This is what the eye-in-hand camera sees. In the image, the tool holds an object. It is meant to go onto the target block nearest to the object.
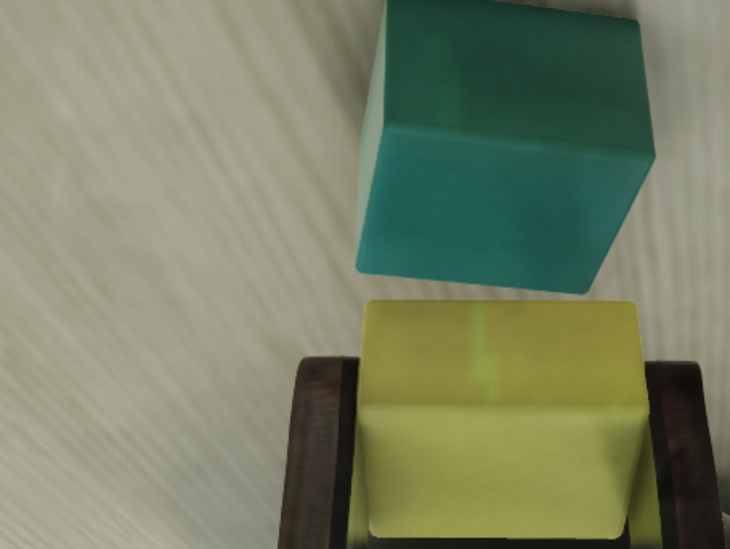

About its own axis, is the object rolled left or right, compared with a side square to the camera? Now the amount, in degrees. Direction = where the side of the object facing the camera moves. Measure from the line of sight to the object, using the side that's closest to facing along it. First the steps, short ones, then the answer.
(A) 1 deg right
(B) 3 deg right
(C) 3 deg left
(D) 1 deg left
Across its leading end, its midline runs from (370, 368) to (624, 369)
Square to the camera, that would run from (370, 372) to (624, 366)
So it's rolled about 3° right
Answer: B
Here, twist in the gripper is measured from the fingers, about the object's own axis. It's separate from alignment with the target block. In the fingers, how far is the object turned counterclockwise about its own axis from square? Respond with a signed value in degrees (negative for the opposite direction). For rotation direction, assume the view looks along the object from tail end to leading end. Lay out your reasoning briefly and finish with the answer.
Across its leading end, its midline runs from (370, 368) to (624, 369)
Square in the fingers, that would run from (370, 369) to (624, 368)
So it's rolled about 1° clockwise
Answer: -1
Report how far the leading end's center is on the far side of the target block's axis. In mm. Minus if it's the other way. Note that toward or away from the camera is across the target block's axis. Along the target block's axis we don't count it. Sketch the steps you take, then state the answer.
Leading end at (497, 369), target block at (496, 221)
Gap along the axis ≈ 20.3 mm
Pushed straight on, it lands at (492, 239)
Its miss has a component of 17.9 px farther from the camera
Scale that way ≈ 4.47 px/mm
Offset = 17.9 / 4.47 = 4.0 mm
Answer: 4.0
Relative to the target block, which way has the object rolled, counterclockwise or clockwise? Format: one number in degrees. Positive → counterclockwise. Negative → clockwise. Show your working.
Across its leading end, its midline runs from (370, 368) to (624, 369)
Matched to the target block, that would run from (370, 354) to (619, 383)
So it's rolled about 10° counterclockwise
Answer: 10
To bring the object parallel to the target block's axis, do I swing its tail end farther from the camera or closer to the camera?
farther
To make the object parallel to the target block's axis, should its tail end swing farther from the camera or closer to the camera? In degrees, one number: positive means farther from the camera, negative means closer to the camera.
8
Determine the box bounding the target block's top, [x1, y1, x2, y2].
[352, 125, 660, 299]
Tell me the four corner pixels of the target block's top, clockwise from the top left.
(383, 125), (660, 158), (588, 299), (352, 276)
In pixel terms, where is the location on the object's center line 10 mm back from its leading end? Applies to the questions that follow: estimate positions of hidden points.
(498, 433)
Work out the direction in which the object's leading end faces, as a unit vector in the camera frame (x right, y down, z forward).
[0.01, -0.79, 0.62]
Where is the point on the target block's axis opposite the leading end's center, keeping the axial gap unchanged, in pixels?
(500, 352)
